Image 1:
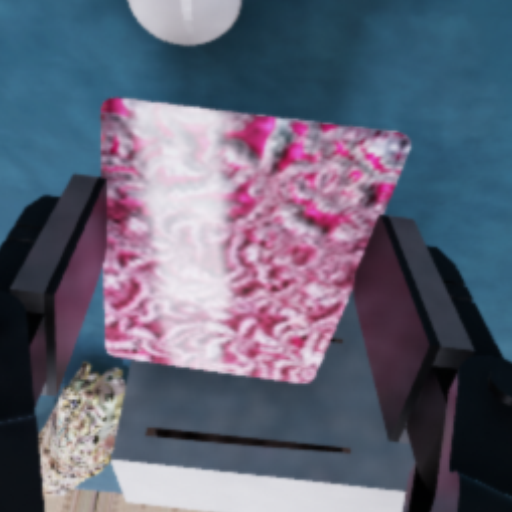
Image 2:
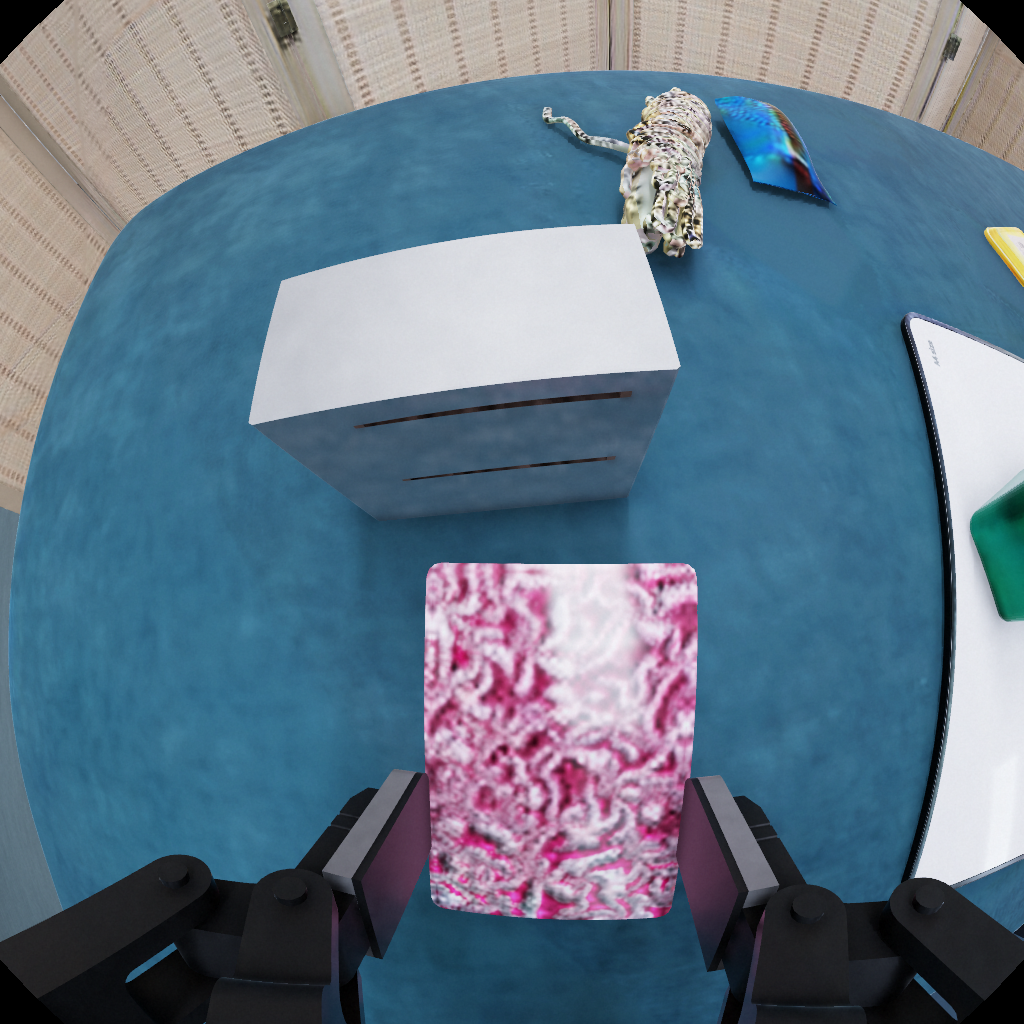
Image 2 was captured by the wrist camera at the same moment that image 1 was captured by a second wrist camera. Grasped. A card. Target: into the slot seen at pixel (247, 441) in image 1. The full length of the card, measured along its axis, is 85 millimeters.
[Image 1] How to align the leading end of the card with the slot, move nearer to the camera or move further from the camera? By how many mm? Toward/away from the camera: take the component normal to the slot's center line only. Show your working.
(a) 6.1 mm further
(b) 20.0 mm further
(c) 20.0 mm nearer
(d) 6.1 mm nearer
Image 1: leading end at [208, 369], slot at [247, 441]
Image 2: leading end at [562, 564], slot at [487, 407]
Let g be the gap along the axis, d the offset away from image 1's camera, and s the offset to the right in image 1
s ≈ -12.4 mm
In image 1 it looks 15.4 mm out along the axis: 0.32 g + 0.94 d + 0.1 s = 15.4
In image 2 it looks 31.8 mm out along the axis: 0.87 g + 0.49 d + 0.06 s = 31.8
Solving: g = 33.9 mm, d = 6.1 mm
Answer: d

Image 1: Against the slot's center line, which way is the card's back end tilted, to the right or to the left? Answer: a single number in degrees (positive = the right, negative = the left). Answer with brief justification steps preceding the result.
Leading end at [208, 369]
50 mm back along its center line: [232, 247]
If it were straight, that would be at [208, 265]
The difference has a component of 22.7 px to the right
At about 4.7 px/mm, that's 22.7 / 4.7 = 4.8 mm
Its back end leans asin(4.8 / 50) = 6° that way, so its leading end points to the left
Answer: 6

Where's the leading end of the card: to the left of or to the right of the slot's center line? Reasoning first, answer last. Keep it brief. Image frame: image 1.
Leading end at [208, 369], slot at [247, 441]
Gap along the axis ≈ 34.1 mm
Pushed straight in, it lands at [208, 417]
Its miss has a component of 40.2 px to the left
Scale that way ≈ 3.23 px/mm
Offset = 40.2 / 3.23 = 12.4 mm
Answer: left

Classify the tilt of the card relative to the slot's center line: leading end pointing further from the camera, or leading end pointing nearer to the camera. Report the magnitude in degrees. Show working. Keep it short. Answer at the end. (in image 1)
Leading end at [208, 369]
50 mm back along its center line: [232, 247]
If it were straight, that would be at [208, 265]
The difference has a component of 20.9 px further from the camera
At about 3.88 px/mm, that's 20.9 / 3.88 = 5.4 mm
Its back end leans asin(5.4 / 50) = 6° that way, so its leading end points nearer to the camera
Answer: nearer, 6 degrees
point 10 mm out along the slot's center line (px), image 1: [248, 429]
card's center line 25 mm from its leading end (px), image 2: [560, 685]
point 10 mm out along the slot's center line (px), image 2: [490, 449]
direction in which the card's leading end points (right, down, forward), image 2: [0.02, -0.98, 0.17]
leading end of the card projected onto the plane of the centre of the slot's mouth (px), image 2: [546, 414]
